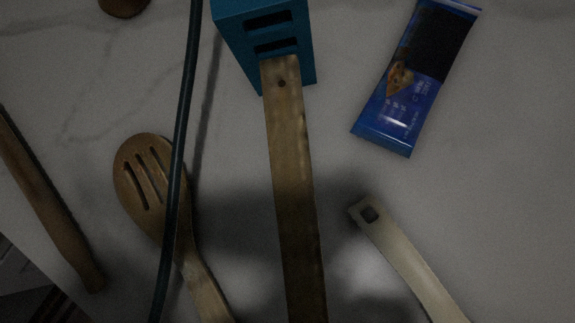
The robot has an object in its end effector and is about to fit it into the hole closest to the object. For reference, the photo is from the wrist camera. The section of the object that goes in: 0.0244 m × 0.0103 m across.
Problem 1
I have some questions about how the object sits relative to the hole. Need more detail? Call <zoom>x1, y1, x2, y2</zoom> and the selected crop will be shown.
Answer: <zoom>180, 0, 390, 210</zoom>
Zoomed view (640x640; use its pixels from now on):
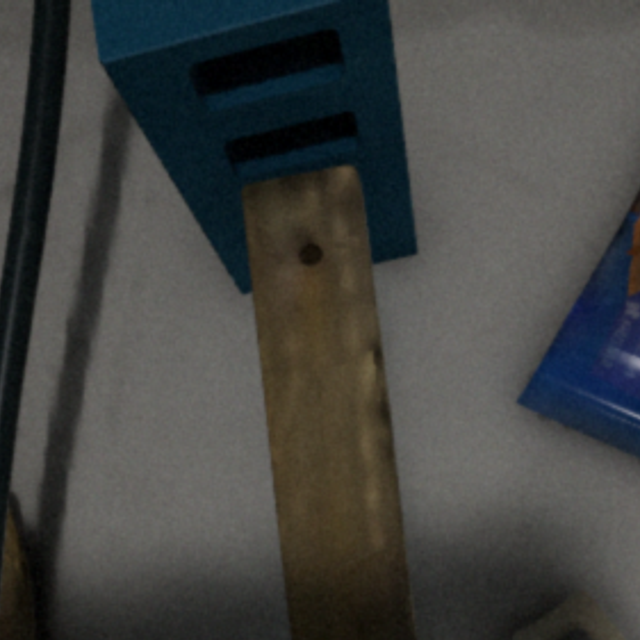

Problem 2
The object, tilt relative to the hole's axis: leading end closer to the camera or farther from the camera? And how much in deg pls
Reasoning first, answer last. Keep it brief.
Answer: Leading end at (301, 183)
50 mm back along its center line: (327, 411)
If it were straight, that would be at (343, 410)
The difference has a component of 1.6 px closer to the camera
At about 1.47 px/mm, that's 1.6 / 1.47 = 1.1 mm
Its back end leans asin(1.1 / 50) = 1° that way, so its leading end points farther from the camera
Answer: 1° farther

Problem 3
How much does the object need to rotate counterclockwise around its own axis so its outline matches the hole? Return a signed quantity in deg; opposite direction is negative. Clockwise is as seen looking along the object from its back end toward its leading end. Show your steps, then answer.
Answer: Across its leading end, its midline runs from (245, 194) to (357, 172)
Matched to the hole, that would run from (245, 193) to (357, 172)
So it's rolled about 1° counterclockwise
Answer: -1

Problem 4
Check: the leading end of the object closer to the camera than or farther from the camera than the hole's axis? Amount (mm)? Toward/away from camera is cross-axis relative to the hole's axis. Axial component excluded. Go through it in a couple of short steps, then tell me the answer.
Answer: Leading end at (301, 183), hole at (292, 145)
Gap along the axis ≈ 12.8 mm
Pushed straight in, it lands at (290, 129)
Its miss has a component of 17.0 px closer to the camera
Scale that way ≈ 2.73 px/mm
Offset = 17.0 / 2.73 = 6.2 mm
Answer: 6.2 mm closer

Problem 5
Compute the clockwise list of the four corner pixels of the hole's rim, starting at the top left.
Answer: (220, 143), (353, 109), (361, 148), (237, 179)

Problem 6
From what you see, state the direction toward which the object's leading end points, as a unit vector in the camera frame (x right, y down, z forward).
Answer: [-0.11, -0.97, 0.22]
